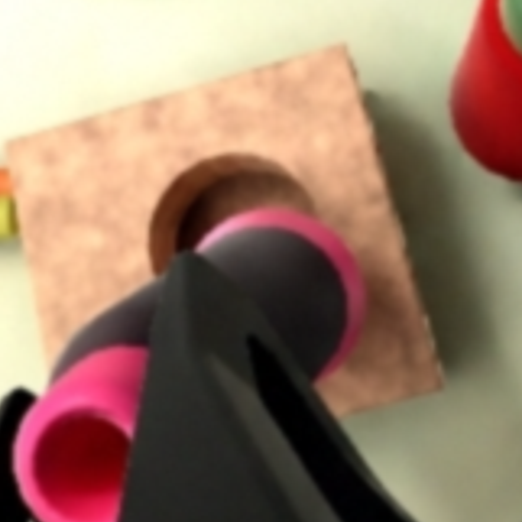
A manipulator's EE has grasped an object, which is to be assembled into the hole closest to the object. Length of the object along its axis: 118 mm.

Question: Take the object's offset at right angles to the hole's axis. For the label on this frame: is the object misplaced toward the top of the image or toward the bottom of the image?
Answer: Bottom
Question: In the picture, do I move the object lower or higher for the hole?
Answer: Move it higher in the picture.
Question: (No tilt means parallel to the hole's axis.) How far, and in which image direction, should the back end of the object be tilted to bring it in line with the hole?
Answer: 3° to the right
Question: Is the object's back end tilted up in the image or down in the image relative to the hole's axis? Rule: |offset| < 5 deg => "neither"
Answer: Down
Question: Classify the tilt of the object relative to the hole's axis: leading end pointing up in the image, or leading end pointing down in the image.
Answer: Up
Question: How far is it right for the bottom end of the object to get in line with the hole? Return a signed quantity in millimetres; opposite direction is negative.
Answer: -12.7
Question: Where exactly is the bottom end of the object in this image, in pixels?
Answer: x=274, y=298
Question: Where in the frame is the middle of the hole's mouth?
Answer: x=233, y=237
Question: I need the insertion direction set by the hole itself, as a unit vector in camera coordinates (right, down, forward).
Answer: [0.12, 0.24, 0.96]
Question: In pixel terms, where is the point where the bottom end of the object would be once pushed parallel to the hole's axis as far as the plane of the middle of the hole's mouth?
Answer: x=285, y=301
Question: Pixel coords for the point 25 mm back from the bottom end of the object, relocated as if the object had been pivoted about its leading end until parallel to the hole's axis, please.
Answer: x=254, y=292
